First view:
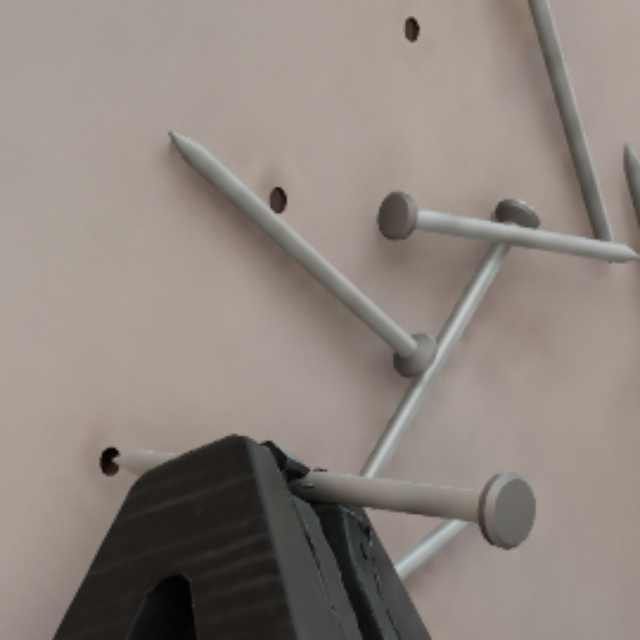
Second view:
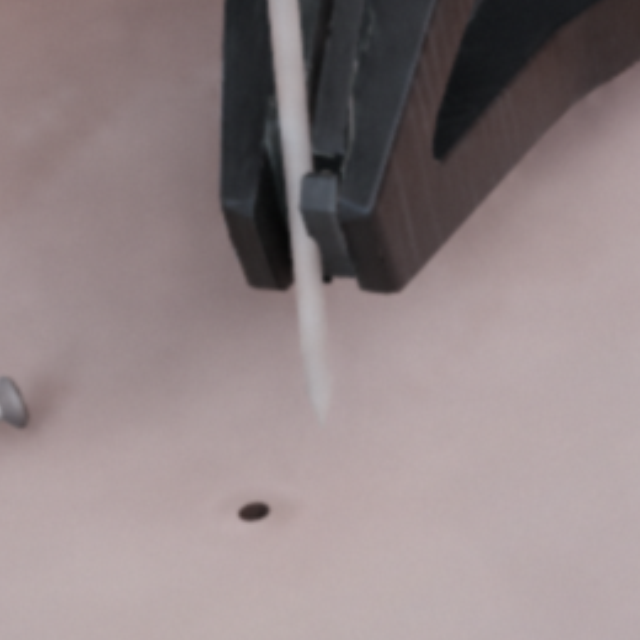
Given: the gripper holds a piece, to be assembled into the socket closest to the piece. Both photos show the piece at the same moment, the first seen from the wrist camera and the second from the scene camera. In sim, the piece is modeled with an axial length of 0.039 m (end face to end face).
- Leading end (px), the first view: (114, 459)
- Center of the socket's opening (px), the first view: (110, 461)
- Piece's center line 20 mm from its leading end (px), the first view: (298, 483)
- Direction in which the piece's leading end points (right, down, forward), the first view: [-0.62, -0.02, 0.79]
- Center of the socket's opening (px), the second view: (254, 512)
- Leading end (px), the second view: (322, 426)
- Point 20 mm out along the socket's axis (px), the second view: (206, 287)
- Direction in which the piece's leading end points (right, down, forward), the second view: [0.12, 0.86, 0.49]
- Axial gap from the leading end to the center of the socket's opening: 7.1 mm
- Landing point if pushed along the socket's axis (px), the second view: (337, 503)
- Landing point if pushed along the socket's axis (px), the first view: (53, 452)
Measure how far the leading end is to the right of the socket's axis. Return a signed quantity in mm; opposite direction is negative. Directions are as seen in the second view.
6.3
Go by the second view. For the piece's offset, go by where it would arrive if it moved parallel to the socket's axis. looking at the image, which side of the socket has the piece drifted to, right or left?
right
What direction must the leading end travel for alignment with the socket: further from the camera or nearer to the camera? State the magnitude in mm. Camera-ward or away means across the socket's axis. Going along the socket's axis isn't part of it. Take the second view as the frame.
Further, 1.0 mm
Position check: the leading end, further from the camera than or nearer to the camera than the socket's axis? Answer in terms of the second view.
Nearer
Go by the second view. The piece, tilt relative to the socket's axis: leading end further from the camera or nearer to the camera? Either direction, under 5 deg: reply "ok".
ok
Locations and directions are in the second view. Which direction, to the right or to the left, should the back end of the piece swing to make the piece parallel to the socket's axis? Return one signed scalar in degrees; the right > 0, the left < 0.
-5
